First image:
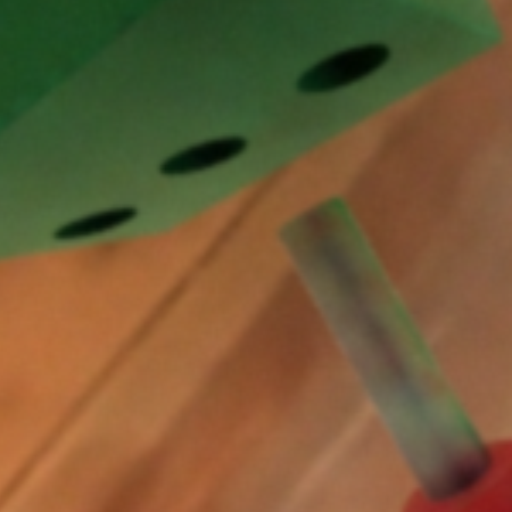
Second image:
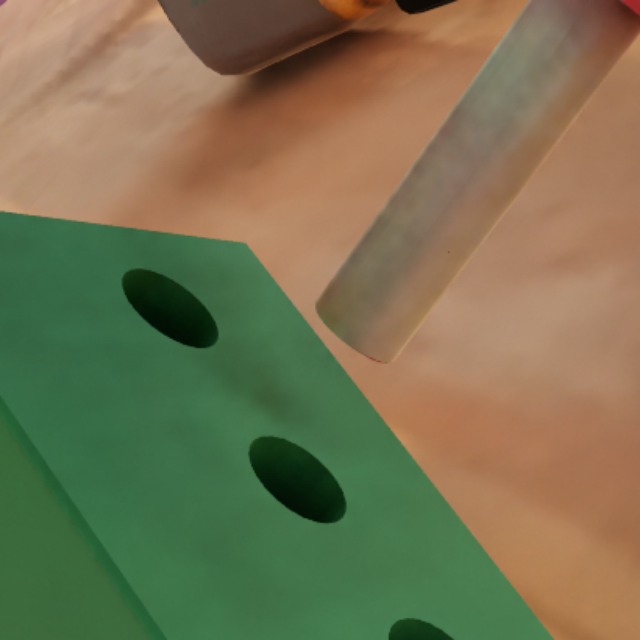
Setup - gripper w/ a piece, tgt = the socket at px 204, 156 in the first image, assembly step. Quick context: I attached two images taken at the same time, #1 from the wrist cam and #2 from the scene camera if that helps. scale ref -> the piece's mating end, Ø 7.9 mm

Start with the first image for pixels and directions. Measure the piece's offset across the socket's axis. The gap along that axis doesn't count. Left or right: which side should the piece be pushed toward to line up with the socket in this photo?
left
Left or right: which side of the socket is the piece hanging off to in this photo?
right
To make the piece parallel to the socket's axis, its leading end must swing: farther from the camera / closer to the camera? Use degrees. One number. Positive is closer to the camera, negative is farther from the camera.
0
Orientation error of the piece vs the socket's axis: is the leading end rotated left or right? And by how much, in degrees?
8 degrees left
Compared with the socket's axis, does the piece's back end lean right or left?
Right
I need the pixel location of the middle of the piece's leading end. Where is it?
[308, 214]
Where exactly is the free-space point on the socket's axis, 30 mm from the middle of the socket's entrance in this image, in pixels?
[310, 430]
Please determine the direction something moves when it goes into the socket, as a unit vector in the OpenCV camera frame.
[-0.38, -0.92, 0.10]
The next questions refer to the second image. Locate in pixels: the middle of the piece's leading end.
[353, 333]
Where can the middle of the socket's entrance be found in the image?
[298, 479]
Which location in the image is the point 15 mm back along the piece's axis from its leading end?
[466, 177]
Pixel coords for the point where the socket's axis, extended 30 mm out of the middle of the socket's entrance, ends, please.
[544, 186]
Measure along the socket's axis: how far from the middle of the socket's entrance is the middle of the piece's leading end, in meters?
0.010 m
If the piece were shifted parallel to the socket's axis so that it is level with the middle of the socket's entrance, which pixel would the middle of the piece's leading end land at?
[285, 417]
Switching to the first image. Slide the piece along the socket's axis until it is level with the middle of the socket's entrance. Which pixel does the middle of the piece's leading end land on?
[274, 129]
